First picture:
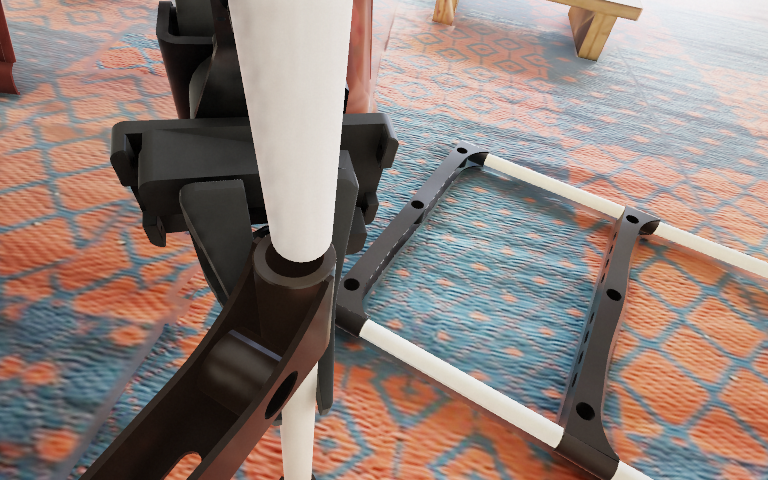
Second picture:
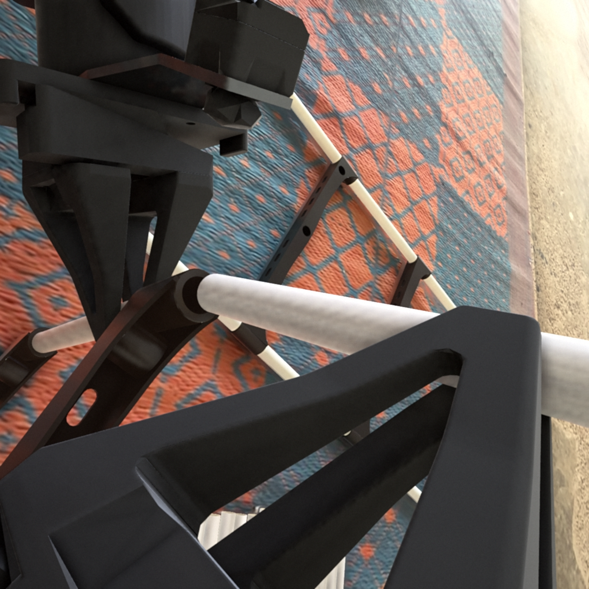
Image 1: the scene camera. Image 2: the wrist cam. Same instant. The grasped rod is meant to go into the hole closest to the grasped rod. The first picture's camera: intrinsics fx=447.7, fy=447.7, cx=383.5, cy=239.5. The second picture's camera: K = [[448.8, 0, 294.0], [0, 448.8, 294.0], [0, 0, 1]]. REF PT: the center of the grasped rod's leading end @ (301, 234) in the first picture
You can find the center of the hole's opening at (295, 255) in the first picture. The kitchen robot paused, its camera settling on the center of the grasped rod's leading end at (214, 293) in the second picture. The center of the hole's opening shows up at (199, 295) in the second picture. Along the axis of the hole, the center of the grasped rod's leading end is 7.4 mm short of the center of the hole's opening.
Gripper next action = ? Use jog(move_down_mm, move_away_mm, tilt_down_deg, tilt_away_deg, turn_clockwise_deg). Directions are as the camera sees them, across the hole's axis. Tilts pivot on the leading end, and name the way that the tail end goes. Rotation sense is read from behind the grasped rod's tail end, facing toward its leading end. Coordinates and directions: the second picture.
jog(-0.9, -1.3, -16, 7, 0)
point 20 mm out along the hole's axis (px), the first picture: (294, 189)
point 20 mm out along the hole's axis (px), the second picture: (232, 284)
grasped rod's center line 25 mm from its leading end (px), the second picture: (258, 303)
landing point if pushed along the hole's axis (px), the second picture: (202, 296)
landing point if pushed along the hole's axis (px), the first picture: (301, 256)
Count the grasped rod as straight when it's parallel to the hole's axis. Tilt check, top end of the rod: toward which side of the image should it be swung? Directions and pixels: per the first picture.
Right
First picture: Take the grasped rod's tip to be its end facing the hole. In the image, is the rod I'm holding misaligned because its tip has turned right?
Yes
